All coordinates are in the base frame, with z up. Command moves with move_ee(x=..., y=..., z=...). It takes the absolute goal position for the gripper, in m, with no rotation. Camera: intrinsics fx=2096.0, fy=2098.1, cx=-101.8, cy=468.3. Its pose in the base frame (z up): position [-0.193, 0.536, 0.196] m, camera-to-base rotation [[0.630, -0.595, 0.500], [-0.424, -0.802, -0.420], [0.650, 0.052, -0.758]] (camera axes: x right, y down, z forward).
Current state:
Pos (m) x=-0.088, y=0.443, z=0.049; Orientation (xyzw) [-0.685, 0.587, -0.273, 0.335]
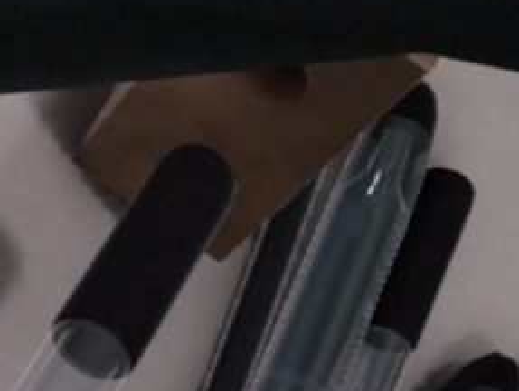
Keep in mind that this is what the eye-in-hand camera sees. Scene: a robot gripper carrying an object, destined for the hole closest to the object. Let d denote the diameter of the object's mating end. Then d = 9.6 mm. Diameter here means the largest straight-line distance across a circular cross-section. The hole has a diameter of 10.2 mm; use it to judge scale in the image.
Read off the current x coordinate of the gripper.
-0.088
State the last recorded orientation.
[-0.685, 0.587, -0.273, 0.335]
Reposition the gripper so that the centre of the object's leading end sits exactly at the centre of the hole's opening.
move_ee(x=-0.073, y=0.447, z=0.049)
